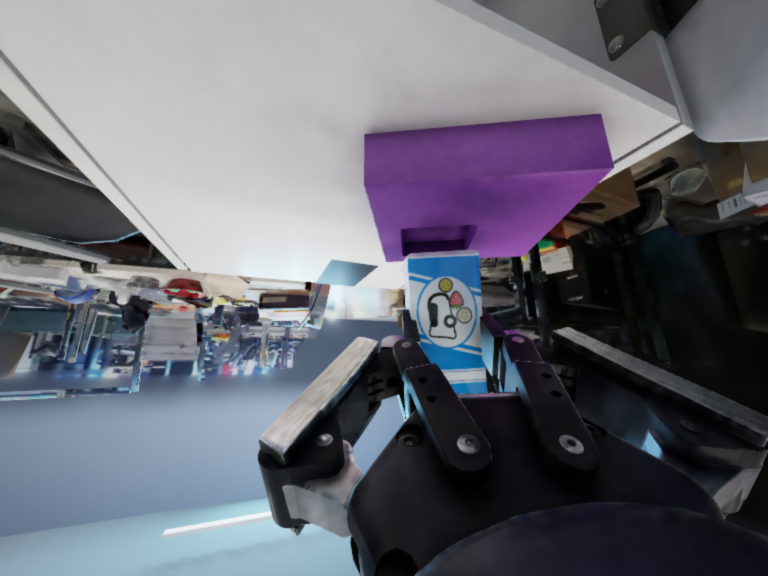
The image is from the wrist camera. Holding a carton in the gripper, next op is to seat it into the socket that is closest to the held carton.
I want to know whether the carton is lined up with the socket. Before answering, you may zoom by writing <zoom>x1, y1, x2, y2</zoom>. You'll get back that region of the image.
<zoom>340, 220, 560, 440</zoom>
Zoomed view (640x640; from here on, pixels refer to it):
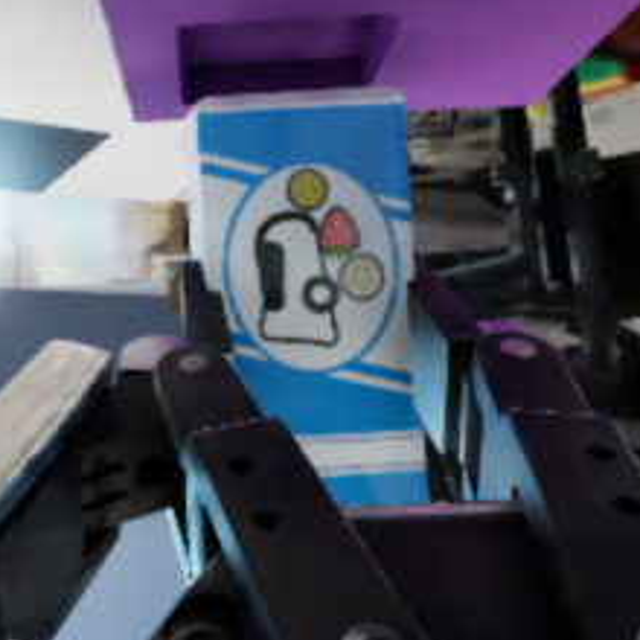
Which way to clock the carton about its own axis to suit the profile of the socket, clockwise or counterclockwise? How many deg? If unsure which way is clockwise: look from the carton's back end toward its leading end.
Counterclockwise, 5°
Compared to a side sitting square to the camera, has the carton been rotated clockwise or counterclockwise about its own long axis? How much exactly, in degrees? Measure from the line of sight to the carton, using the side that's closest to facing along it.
Clockwise, 11°
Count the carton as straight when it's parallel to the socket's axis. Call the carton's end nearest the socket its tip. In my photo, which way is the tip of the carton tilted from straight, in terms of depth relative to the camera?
Toward the camera
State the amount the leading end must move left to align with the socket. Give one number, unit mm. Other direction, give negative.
-0.1
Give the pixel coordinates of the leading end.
(281, 101)
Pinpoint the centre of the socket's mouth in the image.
(279, 65)
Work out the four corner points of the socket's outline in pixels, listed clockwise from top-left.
(173, 24), (406, 11), (365, 99), (182, 107)
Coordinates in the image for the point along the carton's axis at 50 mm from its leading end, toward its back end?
(296, 345)
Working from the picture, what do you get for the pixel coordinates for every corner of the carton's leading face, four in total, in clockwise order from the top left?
(197, 96), (404, 84), (348, 106), (182, 116)
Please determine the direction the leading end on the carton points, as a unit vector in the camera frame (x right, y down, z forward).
[-0.06, -1.00, -0.01]
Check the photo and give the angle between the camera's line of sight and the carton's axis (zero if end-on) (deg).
85°
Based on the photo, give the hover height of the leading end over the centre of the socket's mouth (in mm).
7.8 mm
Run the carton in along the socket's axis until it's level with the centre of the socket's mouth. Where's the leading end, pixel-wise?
(279, 66)
